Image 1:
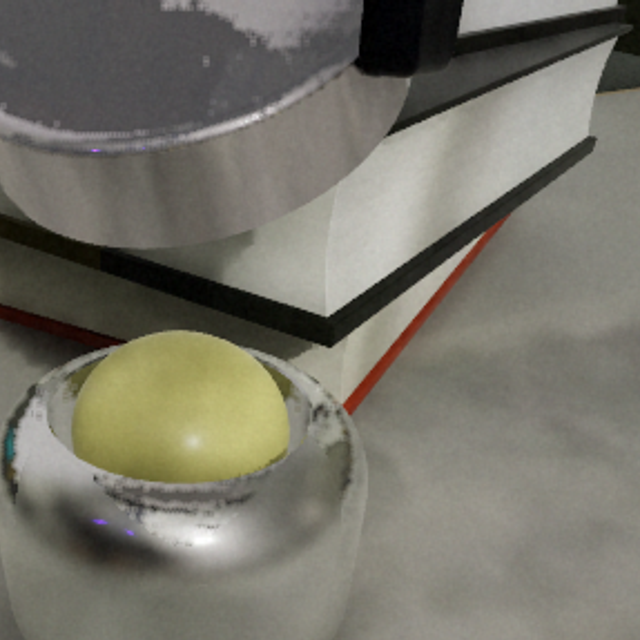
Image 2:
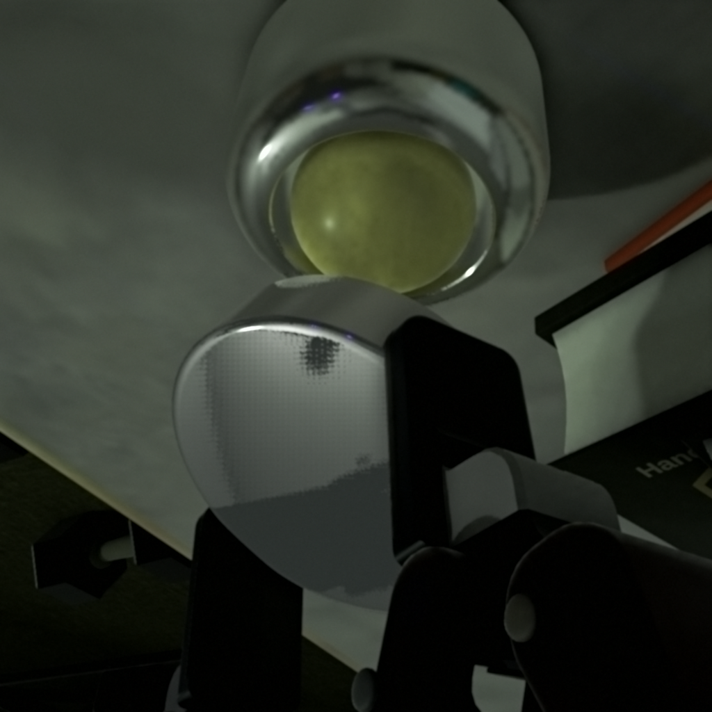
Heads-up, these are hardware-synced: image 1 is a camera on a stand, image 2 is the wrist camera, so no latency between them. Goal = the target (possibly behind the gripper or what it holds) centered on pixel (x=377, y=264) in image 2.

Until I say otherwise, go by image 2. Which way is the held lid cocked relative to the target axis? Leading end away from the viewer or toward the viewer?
away
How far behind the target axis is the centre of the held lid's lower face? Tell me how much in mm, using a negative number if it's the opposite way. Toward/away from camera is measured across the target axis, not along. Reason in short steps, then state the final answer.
Image 2: leading end at (360, 430), target at (377, 264)
Image 1: leading end at (191, 86), target at (181, 345)
Let g be the gap along the axis, d the offset away from image 2's camera, and s the offset to the right in image 2
s ≈ -0.4 mm
In image 2 it looks 30.5 mm out along the axis: 0.71 g + 0.71 d = 30.5
In image 1 it looks 1.6 mm across the axis (right is positive): 1.0 d = 1.6
Solving: g = 41.4 mm, d = 1.6 mm
Answer: 1.6
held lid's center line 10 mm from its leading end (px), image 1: (174, 17)
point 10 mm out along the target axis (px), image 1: (181, 292)
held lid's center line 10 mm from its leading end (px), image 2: (335, 463)
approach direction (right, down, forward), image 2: [0.08, -0.78, 0.62]
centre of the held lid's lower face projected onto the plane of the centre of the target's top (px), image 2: (375, 269)
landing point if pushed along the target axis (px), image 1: (190, 346)
